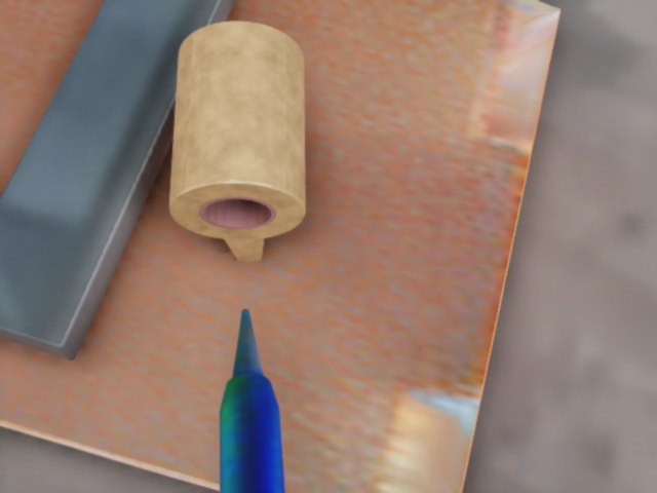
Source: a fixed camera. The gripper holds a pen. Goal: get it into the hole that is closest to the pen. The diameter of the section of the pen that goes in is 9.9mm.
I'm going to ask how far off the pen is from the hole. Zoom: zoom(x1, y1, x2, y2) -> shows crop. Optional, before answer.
zoom(50, 83, 460, 493)
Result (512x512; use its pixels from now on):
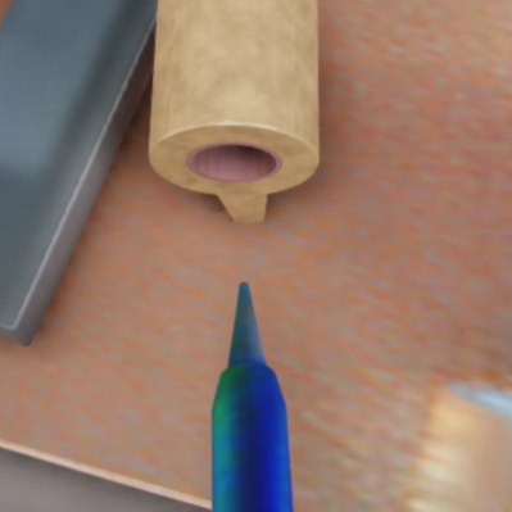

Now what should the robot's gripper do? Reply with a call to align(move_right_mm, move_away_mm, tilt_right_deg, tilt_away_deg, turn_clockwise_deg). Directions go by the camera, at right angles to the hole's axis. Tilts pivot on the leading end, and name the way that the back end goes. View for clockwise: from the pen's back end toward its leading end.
align(-2.1, 8.4, -3, 20, 0)

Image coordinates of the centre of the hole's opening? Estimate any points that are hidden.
[234, 163]

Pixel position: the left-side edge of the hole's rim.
[191, 162]

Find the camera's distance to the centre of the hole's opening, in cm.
19.0 cm

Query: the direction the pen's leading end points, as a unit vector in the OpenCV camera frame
[-0.10, -0.73, 0.68]

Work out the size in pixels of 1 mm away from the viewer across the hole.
2.3

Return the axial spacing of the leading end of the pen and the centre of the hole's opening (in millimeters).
26
